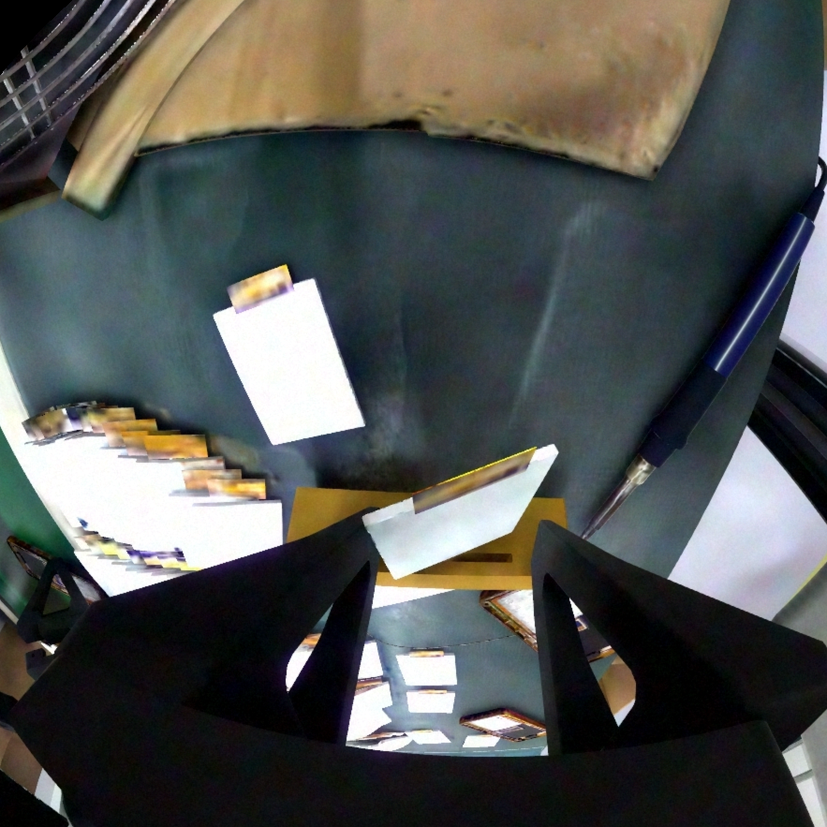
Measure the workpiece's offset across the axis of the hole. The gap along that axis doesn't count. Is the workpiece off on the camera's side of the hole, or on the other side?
the camera's side
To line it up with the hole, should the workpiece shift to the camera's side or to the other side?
the other side
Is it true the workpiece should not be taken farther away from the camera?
No
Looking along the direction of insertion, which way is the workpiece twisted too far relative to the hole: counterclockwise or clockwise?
counterclockwise
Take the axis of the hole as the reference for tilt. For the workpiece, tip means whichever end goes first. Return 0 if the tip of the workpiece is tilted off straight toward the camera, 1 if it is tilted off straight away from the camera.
1
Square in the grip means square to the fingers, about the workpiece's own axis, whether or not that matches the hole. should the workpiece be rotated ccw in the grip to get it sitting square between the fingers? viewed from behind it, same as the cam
no
